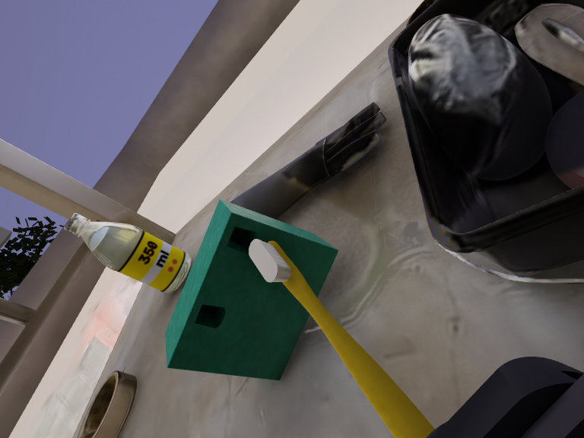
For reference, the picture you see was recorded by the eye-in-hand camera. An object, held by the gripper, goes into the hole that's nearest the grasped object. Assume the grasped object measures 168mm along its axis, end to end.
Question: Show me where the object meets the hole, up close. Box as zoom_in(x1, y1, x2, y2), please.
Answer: zoom_in(170, 180, 300, 310)
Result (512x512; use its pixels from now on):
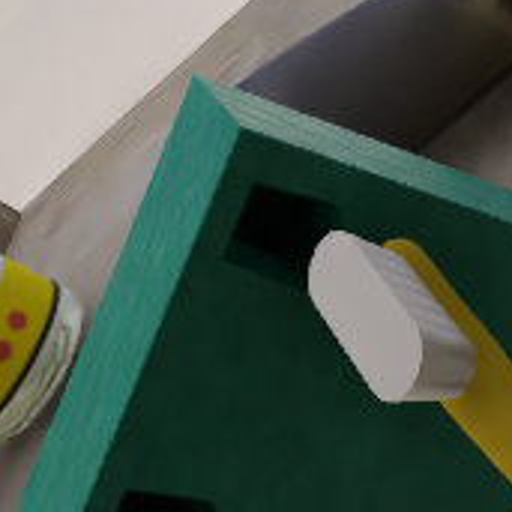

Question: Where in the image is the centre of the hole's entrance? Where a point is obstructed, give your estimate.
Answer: (286,237)

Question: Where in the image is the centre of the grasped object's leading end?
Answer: (354,253)

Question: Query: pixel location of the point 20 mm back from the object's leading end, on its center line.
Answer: (418,340)

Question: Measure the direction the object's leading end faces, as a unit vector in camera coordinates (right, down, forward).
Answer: [-0.48, -0.50, 0.72]

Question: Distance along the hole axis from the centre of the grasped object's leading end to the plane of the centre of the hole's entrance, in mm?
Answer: 17.4 mm

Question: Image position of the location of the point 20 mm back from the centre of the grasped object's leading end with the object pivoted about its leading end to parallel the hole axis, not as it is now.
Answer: (400,305)

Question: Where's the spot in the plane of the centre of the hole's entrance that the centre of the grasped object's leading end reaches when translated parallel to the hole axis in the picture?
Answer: (320,216)

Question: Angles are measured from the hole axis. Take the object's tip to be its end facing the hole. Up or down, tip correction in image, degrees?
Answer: Down 16°

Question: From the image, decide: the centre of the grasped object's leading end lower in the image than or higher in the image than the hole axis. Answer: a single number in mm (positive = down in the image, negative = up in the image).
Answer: -2.6

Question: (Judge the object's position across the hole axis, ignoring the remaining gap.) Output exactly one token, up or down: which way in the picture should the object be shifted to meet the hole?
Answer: down
